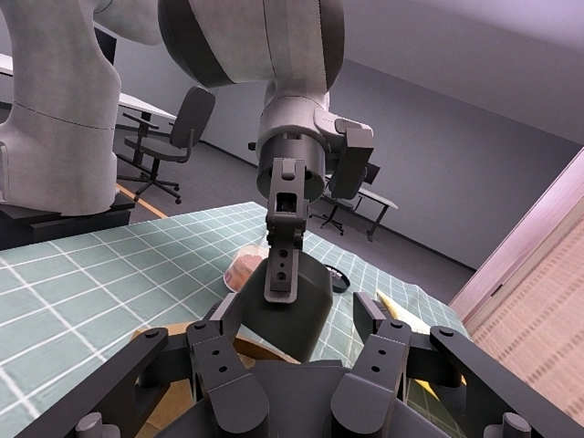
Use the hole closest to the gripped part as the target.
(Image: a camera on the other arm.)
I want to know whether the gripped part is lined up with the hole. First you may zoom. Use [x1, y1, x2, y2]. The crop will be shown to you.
[170, 240, 360, 430]
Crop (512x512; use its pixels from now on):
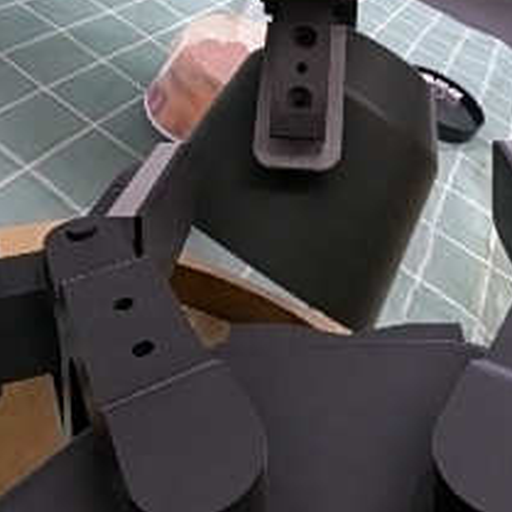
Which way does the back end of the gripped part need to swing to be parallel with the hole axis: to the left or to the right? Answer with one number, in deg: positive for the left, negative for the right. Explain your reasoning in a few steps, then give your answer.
Leading end at [256, 259]
50 mm back along its center line: [341, 110]
If it were straight, that would be at [320, 97]
The difference has a component of 24.7 px to the right
At about 3.09 px/mm, that's 24.7 / 3.09 = 8.0 mm
Its back end leans asin(8.0 / 50) = 9° that way, so its leading end points to the left
Answer: 9
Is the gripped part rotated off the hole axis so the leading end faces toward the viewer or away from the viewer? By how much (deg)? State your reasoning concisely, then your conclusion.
If it were straight, the gripped part would be seen about 82° from end-on
It's seen about 87° from end-on
Its back end leans 87 - 82 = 5° away from the viewer, so its leading end points toward the viewer
Answer: 5 degrees toward
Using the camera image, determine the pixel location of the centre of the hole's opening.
[236, 315]
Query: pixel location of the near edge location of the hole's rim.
[220, 355]
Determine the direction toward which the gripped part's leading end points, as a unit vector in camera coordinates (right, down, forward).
[-0.51, 0.76, -0.39]
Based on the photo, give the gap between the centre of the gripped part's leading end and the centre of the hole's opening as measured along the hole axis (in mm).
15.2
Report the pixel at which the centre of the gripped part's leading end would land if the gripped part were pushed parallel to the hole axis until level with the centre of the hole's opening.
[234, 314]
